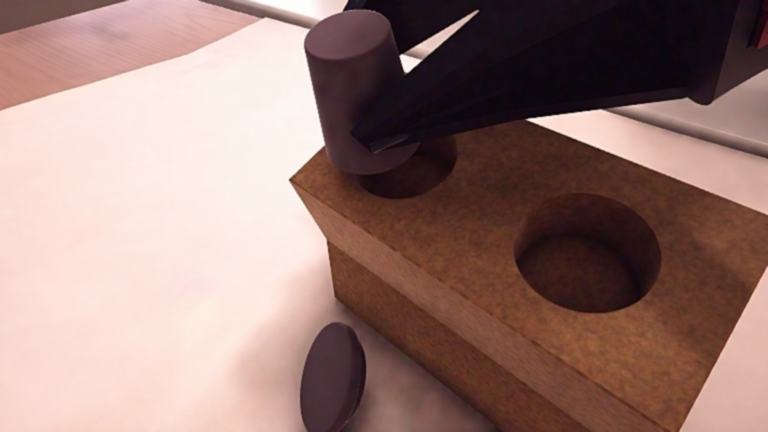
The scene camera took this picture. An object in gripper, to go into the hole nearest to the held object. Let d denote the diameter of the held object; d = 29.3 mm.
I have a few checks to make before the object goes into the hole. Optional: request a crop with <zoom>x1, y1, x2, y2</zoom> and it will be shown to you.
<zoom>270, 0, 570, 300</zoom>
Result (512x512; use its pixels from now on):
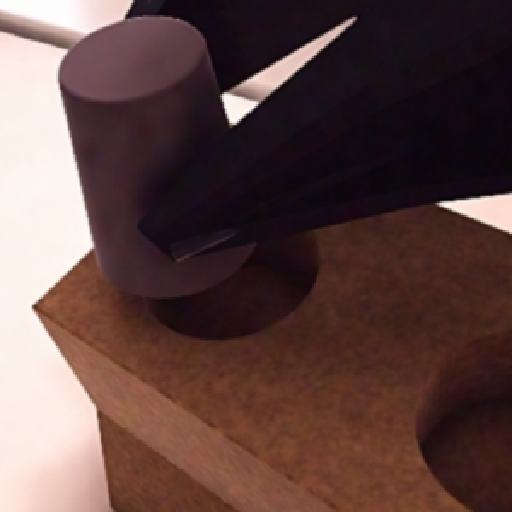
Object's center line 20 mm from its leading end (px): (152, 142)
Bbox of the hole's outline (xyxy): [139, 197, 320, 339]
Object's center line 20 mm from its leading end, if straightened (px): (145, 147)
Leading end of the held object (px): (175, 235)
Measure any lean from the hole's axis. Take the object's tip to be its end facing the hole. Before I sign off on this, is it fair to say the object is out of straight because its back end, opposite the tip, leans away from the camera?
Yes
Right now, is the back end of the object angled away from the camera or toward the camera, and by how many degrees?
Away from the camera, 2 degrees
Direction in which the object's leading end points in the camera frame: [0.17, 0.59, 0.79]
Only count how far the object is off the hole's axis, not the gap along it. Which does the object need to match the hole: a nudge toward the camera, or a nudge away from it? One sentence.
It needs a nudge toward the camera.
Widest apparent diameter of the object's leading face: 166 px
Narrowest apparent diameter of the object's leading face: 113 px
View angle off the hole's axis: 42°
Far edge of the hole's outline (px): (207, 204)
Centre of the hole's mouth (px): (228, 264)
